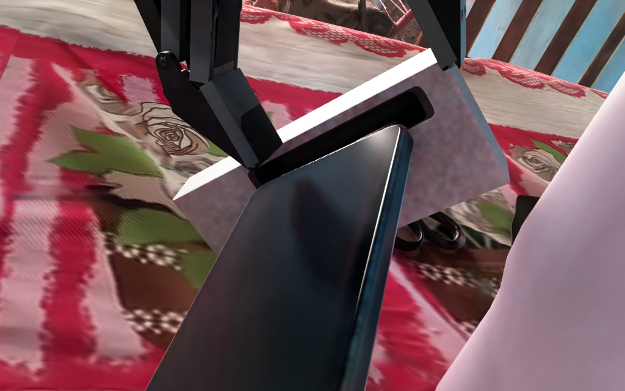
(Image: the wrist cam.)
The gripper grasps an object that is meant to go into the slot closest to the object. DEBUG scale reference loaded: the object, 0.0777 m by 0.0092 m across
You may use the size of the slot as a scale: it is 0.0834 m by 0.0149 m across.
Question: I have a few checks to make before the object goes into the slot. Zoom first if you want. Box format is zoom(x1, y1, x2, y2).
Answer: zoom(180, 11, 560, 391)
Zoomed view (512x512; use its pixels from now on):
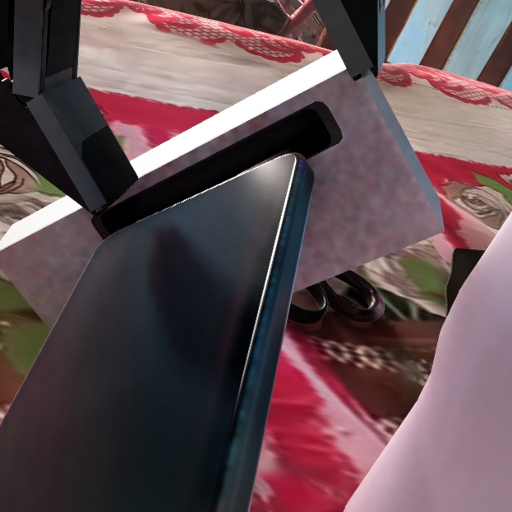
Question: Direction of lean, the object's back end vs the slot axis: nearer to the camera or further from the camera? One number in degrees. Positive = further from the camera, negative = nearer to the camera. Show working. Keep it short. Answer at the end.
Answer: Leading end at (202, 203)
50 mm back along its center line: (160, 306)
If it were straight, that would be at (168, 294)
The difference has a component of 14.0 px further from the camera
At about 3.09 px/mm, that's 14.0 / 3.09 = 4.5 mm
Its back end leans asin(4.5 / 50) = 5° that way, so its leading end points nearer to the camera
Answer: +5
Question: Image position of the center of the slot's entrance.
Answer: (209, 183)
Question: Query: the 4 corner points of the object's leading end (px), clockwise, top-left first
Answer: (110, 232), (292, 148), (306, 170), (124, 250)
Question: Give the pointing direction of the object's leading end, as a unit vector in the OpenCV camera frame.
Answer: [0.24, -0.58, 0.78]
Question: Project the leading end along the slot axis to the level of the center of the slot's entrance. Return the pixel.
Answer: (210, 182)
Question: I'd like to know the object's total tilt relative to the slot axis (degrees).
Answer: 5 degrees
